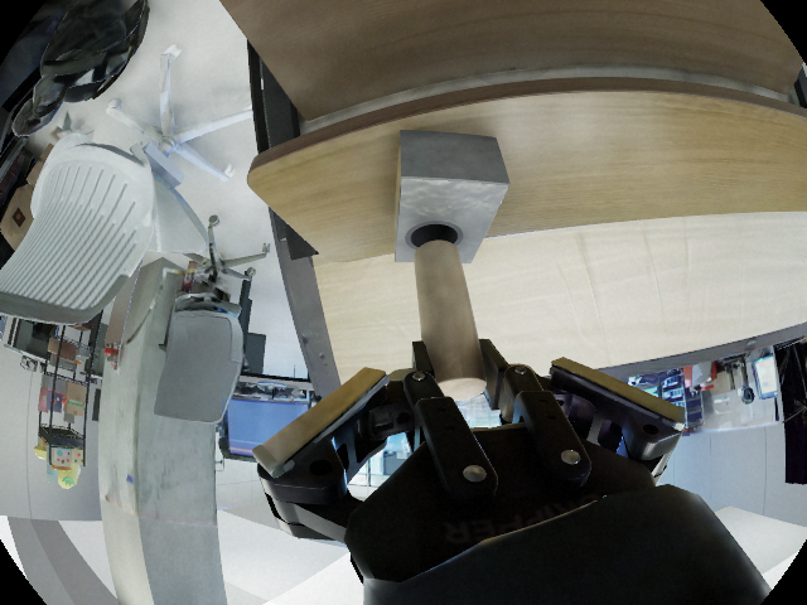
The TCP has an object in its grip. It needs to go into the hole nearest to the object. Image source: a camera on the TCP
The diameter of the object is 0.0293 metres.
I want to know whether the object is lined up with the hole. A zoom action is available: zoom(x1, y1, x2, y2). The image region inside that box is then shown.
zoom(290, 150, 580, 440)
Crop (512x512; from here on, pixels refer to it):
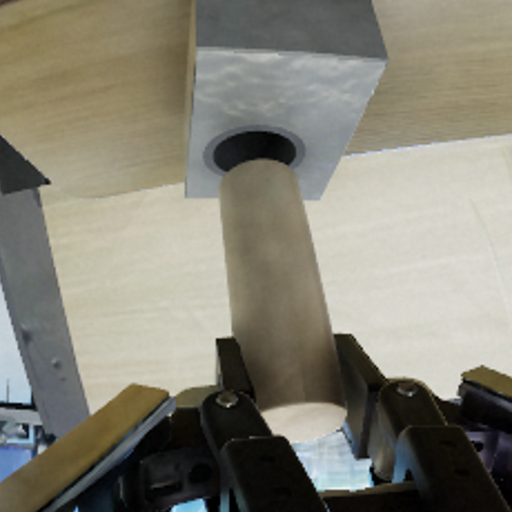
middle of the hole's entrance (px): (254, 155)
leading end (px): (258, 188)
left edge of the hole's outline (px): (212, 158)
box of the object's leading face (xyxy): [218, 157, 298, 216]
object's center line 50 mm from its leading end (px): (277, 303)
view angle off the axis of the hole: 56.9°
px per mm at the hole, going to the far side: 1.5
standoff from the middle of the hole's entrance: 13 mm
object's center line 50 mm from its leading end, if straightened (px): (268, 322)
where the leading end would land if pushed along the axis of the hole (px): (256, 158)
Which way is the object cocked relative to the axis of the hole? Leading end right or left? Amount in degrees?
left, 3.7°
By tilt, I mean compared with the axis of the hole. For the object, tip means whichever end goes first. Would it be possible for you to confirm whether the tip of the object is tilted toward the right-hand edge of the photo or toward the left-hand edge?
It is tilted toward the left-hand edge.
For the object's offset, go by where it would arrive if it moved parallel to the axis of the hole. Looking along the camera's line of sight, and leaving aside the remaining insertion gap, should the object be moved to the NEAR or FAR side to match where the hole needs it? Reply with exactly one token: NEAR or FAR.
NEAR
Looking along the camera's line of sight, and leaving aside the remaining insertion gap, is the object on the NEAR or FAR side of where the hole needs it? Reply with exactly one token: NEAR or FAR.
FAR
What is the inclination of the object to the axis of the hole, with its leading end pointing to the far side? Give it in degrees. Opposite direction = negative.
15.6
